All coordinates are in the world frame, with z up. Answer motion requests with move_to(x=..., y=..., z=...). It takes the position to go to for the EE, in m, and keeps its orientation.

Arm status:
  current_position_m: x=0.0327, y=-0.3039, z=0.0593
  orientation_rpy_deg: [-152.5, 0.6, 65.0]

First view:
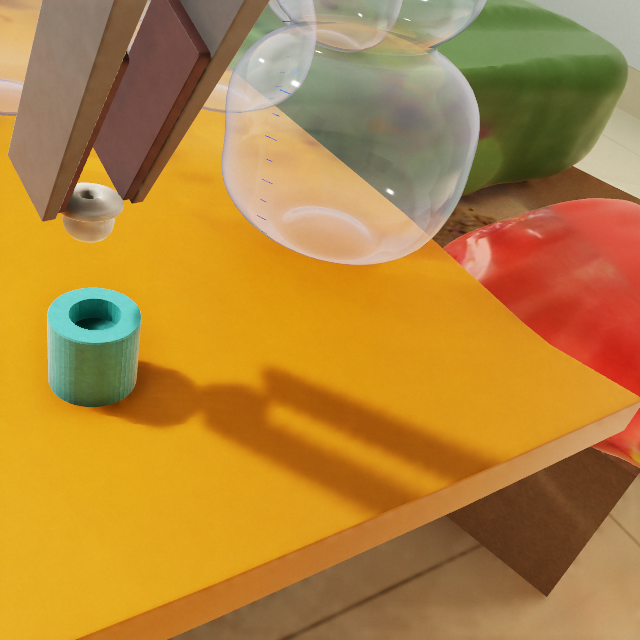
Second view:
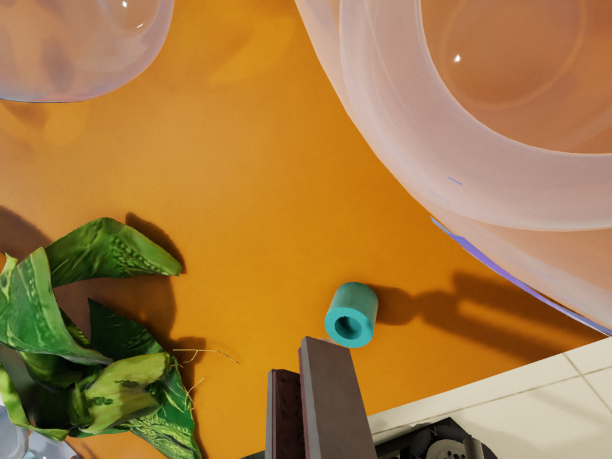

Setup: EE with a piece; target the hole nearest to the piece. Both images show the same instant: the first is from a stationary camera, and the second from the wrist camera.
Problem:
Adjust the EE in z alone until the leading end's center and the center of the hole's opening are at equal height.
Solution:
move_to(x=0.0327, y=-0.3039, z=0.0378)
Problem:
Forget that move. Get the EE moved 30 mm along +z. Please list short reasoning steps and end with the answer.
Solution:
Now at x=0.0327, y=-0.3039, z=0.0593
Move by x=0.0000, y=0.0000, z=0.0300
x: 0.0327 + 0.0000 = 0.0327
y: -0.3039 + 0.0000 = -0.3039
z: 0.0593 + 0.0300 = 0.0893
Final answer: move_to(x=0.0327, y=-0.3039, z=0.0893)
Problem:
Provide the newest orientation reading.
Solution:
[-152.5, 0.6, 65.0]
